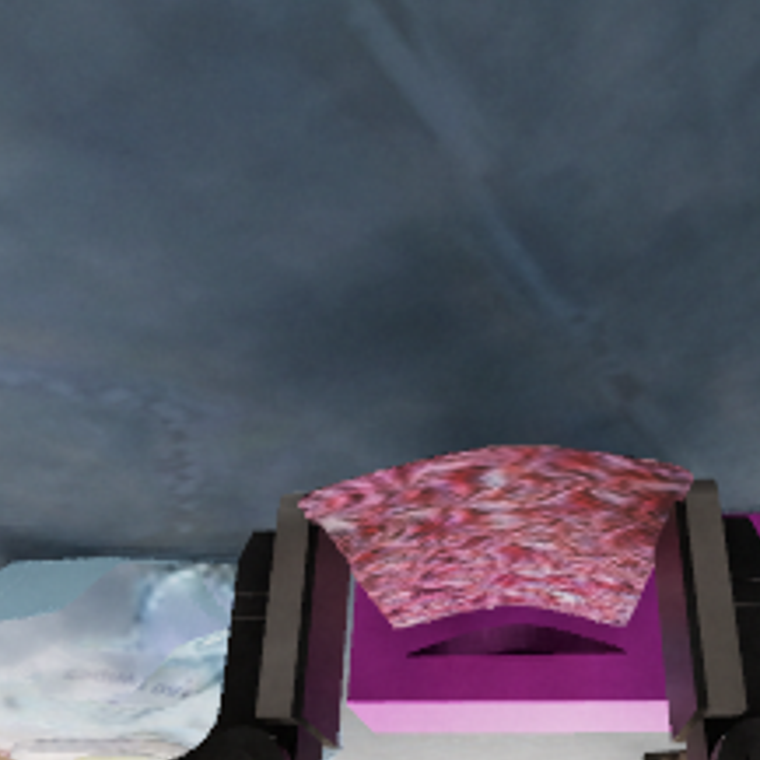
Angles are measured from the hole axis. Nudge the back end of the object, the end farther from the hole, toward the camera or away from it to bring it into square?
Away from it
